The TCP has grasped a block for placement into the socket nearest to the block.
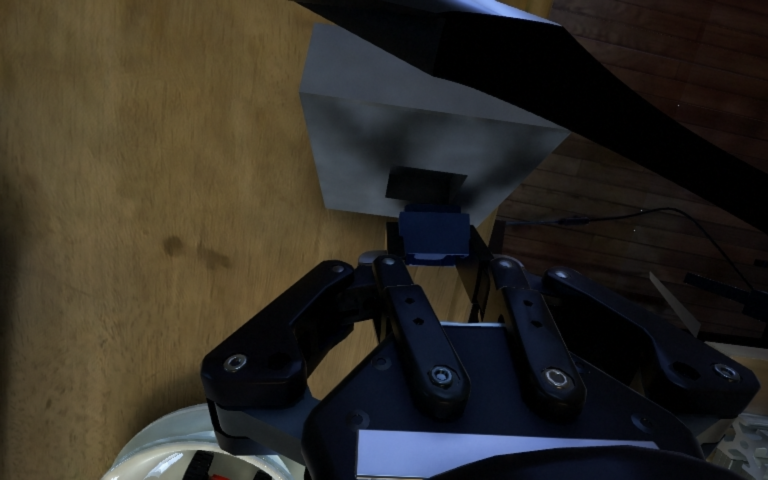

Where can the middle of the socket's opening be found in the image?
[422, 187]
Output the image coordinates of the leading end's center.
[429, 213]
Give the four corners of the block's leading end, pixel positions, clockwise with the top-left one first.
[405, 203], [462, 205], [450, 222], [401, 220]
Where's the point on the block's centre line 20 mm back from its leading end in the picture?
[429, 252]
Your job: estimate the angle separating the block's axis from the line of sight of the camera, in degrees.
71°
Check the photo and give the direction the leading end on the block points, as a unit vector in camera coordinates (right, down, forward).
[0.03, -0.97, 0.25]
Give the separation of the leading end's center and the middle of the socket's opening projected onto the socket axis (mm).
7 mm
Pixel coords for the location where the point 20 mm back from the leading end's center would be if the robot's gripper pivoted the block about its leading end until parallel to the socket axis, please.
[426, 251]
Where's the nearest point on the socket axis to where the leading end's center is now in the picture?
[421, 200]
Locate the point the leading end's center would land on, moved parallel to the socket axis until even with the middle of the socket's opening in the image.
[430, 201]
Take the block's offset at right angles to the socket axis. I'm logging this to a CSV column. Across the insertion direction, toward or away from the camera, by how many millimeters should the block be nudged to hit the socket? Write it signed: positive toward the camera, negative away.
15
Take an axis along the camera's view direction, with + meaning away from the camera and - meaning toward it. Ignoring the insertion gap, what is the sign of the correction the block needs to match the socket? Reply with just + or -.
-
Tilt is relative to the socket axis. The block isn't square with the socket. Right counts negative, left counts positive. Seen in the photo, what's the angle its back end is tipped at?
-4°
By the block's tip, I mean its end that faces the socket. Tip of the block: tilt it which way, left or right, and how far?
4° to the right
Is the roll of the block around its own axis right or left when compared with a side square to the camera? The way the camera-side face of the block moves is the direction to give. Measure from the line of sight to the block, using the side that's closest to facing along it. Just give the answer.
right
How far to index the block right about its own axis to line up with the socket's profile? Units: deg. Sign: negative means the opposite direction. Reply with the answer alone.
+3
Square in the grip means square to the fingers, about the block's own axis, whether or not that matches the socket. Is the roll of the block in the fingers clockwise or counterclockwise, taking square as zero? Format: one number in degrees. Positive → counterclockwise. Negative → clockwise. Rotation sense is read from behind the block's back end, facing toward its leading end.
+2
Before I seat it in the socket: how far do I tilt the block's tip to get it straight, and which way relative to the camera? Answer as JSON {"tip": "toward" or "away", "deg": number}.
{"tip": "away", "deg": 4}
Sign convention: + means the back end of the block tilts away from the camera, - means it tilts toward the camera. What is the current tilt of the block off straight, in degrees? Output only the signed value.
+4
